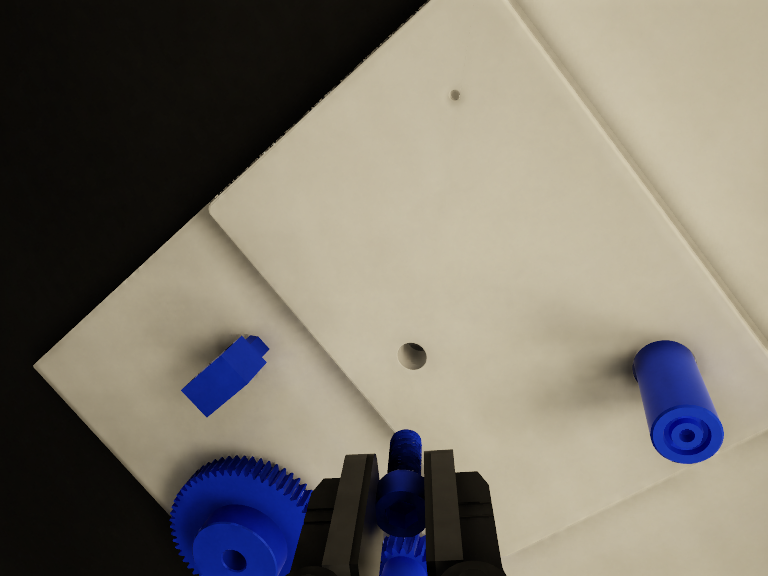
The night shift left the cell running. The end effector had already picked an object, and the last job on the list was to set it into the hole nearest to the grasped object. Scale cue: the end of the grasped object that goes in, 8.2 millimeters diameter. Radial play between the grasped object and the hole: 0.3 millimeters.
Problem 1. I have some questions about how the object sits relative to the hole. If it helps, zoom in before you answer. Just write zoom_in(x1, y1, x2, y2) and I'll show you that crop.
zoom_in(320, 290, 550, 520)
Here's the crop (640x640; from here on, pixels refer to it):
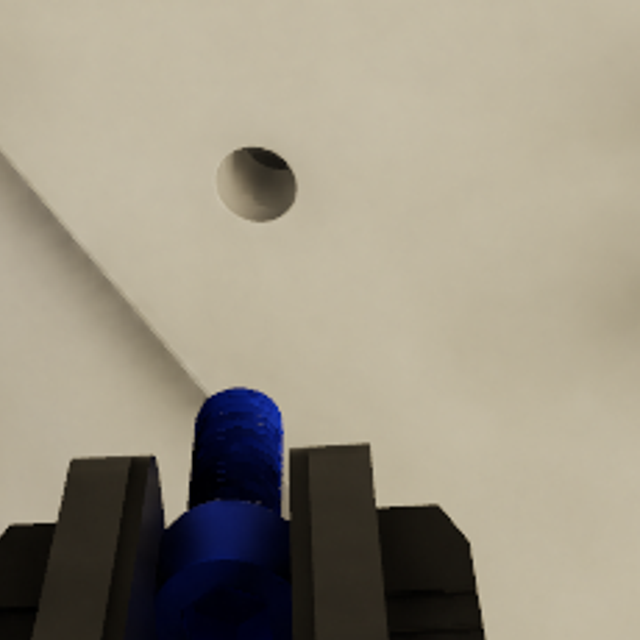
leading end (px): [239, 424]
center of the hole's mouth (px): [255, 185]
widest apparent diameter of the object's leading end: 88 px
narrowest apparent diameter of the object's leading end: 75 px
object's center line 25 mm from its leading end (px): [229, 598]
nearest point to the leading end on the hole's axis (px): [174, 361]
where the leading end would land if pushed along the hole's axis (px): [309, 239]

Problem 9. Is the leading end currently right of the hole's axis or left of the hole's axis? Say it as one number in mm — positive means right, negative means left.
7.8

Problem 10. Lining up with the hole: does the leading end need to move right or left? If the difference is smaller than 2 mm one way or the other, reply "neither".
left

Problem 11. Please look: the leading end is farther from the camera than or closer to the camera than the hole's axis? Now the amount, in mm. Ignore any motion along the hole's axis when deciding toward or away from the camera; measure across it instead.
farther, 3.6 mm
